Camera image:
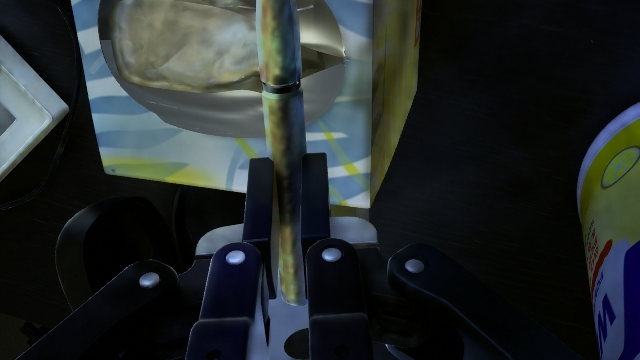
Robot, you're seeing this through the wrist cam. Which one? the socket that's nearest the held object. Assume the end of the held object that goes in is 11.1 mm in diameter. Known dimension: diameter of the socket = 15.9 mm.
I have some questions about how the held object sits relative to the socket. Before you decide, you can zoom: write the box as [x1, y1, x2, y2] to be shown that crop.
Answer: [200, 150, 410, 360]
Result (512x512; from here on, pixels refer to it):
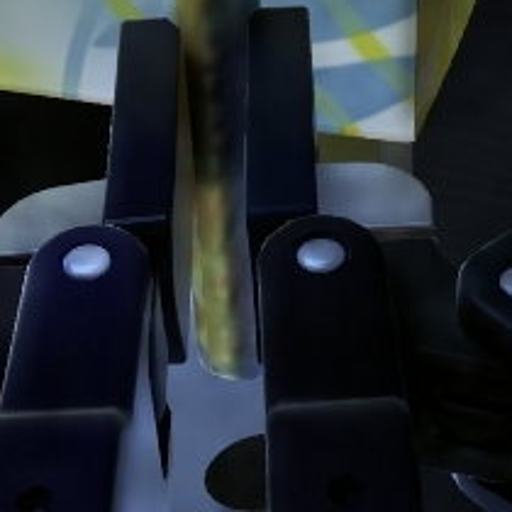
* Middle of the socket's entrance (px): [262, 470]
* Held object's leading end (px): [240, 357]
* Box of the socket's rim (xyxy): [204, 432, 320, 510]
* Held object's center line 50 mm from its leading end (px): [214, 31]
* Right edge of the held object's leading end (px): [281, 351]
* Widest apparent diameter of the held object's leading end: 84 px
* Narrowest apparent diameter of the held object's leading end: 55 px
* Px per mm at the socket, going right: 7.4
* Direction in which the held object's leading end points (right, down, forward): [0.04, 0.86, 0.52]
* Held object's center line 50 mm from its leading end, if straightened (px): [164, 17]
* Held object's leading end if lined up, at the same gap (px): [239, 369]
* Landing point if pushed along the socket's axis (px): [262, 457]

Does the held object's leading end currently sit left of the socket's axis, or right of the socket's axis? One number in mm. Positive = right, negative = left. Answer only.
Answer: 0

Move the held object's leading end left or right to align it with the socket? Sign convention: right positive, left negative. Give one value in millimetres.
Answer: 0

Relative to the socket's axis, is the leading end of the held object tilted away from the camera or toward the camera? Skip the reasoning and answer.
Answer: Away

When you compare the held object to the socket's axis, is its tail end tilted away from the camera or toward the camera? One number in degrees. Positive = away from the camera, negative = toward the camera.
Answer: -7.1

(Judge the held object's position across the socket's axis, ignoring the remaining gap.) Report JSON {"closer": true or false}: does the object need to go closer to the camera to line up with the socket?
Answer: {"closer": true}

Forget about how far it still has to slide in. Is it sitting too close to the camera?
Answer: No

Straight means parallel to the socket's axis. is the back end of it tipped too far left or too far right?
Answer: right

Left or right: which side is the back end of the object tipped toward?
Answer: Right
